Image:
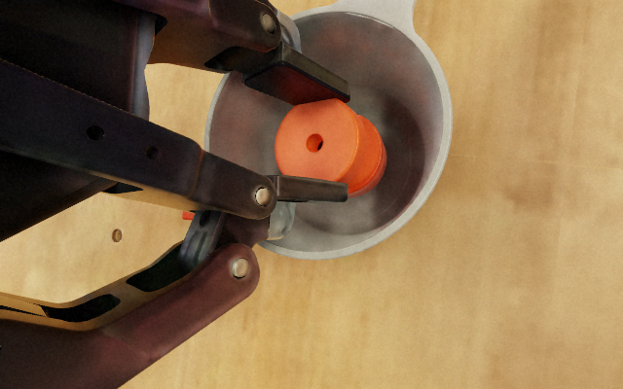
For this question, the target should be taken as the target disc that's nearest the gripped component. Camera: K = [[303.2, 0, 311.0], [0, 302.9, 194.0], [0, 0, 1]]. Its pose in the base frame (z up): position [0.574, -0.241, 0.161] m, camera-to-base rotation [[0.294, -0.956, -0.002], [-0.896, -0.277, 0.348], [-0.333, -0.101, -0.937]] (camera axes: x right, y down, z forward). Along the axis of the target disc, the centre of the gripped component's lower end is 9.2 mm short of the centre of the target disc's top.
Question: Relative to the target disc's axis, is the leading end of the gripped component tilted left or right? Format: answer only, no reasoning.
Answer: Right
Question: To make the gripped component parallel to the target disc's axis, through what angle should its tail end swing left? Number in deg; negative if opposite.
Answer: -9
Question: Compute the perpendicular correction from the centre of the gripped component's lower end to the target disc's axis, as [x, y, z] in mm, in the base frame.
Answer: [1.1, -3.9, 0.0]
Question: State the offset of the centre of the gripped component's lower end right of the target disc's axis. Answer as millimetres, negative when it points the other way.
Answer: -4.1
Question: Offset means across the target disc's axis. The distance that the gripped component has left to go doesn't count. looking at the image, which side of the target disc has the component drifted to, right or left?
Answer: left
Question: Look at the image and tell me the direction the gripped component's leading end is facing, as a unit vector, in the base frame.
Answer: [0.06, -0.14, -0.99]
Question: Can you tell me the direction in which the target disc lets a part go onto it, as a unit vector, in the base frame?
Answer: [0.00, 0.00, -1.00]
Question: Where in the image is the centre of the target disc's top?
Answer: (339, 152)
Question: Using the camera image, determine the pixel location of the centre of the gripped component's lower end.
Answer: (324, 147)
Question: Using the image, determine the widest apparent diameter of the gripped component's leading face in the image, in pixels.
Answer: 91 px
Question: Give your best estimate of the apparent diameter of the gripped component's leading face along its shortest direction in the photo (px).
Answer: 78 px
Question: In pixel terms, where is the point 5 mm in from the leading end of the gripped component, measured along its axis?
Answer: (319, 145)
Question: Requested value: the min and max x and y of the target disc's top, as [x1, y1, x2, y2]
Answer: [300, 111, 382, 194]
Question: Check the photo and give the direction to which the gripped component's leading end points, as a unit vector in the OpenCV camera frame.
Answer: [0.48, 0.08, 0.88]
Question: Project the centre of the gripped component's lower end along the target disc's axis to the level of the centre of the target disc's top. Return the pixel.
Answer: (330, 152)
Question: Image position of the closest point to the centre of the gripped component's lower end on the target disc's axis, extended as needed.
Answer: (333, 147)
